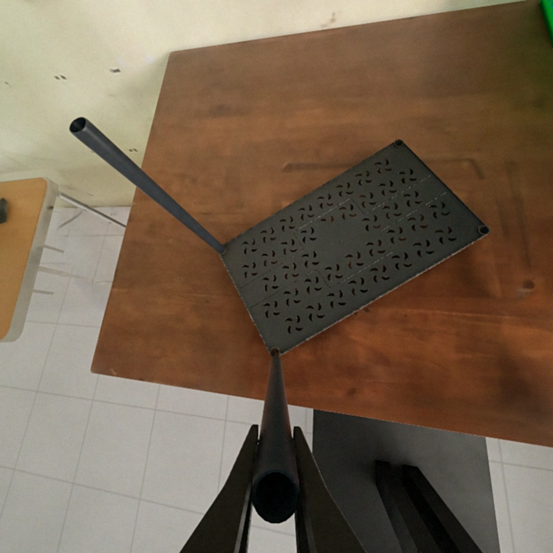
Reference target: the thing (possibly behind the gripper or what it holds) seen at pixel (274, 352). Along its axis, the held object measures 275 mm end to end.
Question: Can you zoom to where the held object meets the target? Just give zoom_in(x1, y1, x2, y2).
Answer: zoom_in(210, 300, 310, 400)
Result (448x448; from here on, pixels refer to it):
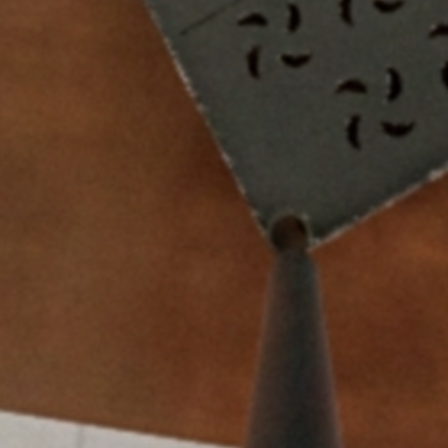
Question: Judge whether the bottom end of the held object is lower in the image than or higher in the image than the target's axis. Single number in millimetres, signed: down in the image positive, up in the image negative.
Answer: 10.2
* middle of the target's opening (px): (288, 234)
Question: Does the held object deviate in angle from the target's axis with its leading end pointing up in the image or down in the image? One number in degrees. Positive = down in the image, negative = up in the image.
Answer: -1
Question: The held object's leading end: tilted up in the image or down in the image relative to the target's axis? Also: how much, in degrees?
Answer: 1 deg up
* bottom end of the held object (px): (293, 266)
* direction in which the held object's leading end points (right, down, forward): [0.00, 0.21, 0.98]
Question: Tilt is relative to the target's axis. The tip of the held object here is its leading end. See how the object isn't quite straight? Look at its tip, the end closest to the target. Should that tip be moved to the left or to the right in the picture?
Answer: Right
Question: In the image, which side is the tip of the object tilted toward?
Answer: Left
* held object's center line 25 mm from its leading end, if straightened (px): (280, 276)
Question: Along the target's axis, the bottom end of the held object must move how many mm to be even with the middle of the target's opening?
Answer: Hard to tell when looking along the axis: about 0 to 10 mm. A side view would help.
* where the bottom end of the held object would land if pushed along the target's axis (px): (295, 265)
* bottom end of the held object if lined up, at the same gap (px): (286, 234)
